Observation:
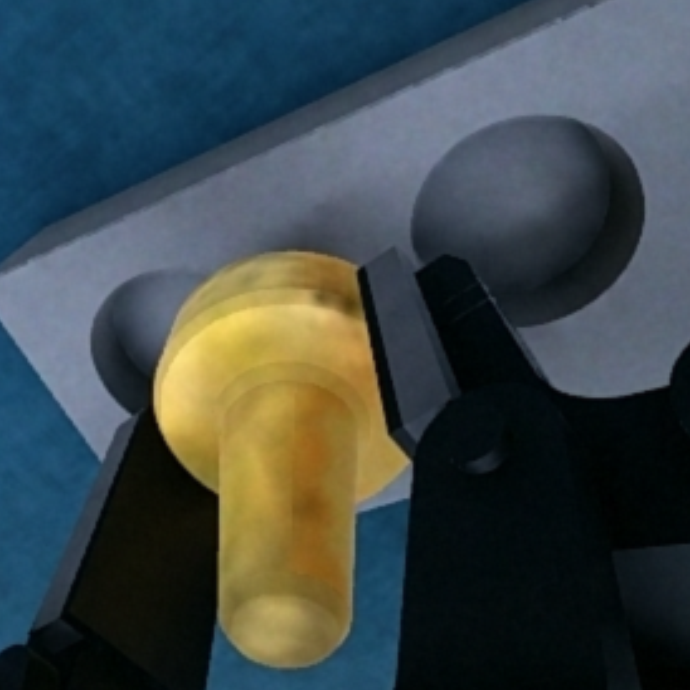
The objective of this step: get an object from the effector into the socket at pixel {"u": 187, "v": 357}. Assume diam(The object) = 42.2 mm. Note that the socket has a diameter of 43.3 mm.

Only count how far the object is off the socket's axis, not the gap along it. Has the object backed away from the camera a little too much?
No
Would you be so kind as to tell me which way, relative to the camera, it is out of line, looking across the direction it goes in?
Toward the camera
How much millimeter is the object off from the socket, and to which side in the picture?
19.7 mm to the right
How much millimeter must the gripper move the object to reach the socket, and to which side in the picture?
19.7 mm to the left
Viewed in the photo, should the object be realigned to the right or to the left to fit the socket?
Left
